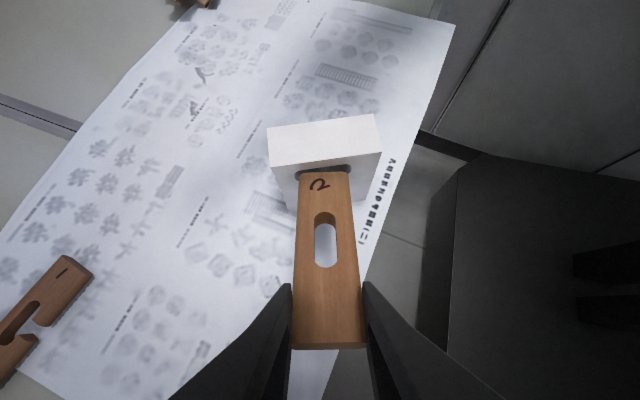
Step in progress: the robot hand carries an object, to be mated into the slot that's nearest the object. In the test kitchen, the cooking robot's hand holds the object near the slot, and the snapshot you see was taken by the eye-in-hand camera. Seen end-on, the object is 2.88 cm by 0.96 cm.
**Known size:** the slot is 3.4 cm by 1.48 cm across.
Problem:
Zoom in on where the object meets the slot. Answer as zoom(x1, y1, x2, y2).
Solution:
zoom(190, 40, 470, 320)
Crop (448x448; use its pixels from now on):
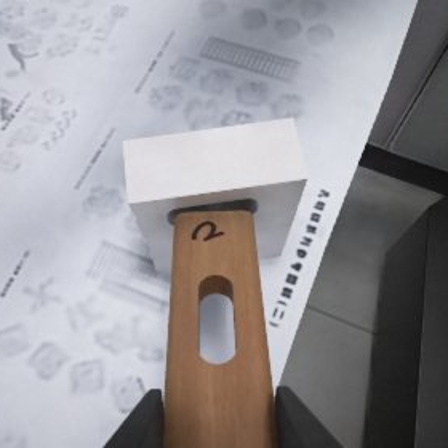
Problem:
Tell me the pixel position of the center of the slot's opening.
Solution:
[212, 213]
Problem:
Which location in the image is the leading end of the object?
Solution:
[213, 221]
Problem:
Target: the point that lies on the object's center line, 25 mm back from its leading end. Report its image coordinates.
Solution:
[215, 274]
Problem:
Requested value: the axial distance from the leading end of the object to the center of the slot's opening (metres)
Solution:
0.0035
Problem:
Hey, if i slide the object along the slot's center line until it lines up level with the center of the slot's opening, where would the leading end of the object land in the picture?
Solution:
[212, 212]
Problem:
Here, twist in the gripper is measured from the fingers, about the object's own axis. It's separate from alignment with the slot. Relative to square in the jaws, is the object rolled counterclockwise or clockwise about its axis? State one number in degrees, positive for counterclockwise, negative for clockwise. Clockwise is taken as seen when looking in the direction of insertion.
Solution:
0
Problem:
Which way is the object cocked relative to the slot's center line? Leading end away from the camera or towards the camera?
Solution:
away
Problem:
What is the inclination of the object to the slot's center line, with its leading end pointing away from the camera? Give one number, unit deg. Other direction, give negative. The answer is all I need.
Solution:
21
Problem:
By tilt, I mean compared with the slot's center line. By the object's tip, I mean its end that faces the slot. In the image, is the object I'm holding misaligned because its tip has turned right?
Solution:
Yes
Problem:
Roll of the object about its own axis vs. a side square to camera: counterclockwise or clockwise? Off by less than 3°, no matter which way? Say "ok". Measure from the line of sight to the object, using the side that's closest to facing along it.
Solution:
ok
